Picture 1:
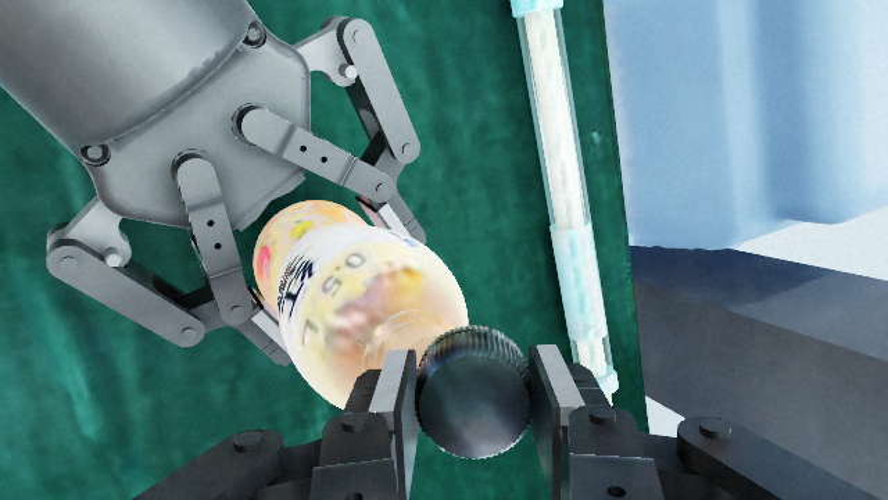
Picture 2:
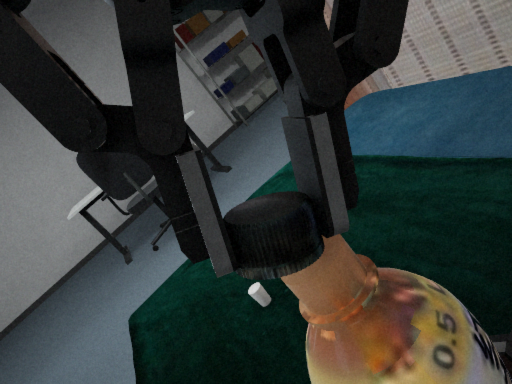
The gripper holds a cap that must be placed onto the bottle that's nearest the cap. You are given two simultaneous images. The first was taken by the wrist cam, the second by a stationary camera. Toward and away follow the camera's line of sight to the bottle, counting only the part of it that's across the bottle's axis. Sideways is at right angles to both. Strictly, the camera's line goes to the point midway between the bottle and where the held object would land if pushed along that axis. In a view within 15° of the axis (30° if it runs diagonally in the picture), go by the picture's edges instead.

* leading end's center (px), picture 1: (472, 378)
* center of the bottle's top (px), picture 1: (434, 379)
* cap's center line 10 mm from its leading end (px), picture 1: (473, 394)
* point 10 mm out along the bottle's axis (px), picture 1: (447, 392)
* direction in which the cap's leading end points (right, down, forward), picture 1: [0.02, -0.20, 0.98]
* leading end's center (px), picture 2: (278, 255)
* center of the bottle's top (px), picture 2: (309, 255)
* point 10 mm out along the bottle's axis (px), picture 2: (292, 234)
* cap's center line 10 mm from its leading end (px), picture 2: (270, 227)
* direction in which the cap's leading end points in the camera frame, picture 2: [0.26, 0.93, 0.26]
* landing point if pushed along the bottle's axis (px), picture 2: (294, 273)
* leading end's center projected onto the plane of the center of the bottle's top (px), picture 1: (459, 367)
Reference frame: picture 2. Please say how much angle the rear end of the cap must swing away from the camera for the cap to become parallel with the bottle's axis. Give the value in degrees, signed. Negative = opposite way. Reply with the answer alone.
-1
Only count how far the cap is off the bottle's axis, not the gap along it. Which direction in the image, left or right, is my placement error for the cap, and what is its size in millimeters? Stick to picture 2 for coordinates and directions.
Left, 7.7 mm
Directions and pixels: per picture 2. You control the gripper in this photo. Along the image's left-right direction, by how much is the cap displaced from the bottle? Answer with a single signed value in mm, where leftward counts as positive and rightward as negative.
+7.7 mm
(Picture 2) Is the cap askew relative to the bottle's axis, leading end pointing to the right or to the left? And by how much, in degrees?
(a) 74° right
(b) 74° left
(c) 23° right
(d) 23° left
d
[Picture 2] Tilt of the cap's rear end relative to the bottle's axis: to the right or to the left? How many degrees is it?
23° right
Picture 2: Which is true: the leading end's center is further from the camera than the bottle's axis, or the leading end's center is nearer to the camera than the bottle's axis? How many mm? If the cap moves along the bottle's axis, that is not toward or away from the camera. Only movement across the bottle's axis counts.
2.2 mm nearer
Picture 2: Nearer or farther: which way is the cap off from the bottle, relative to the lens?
Nearer
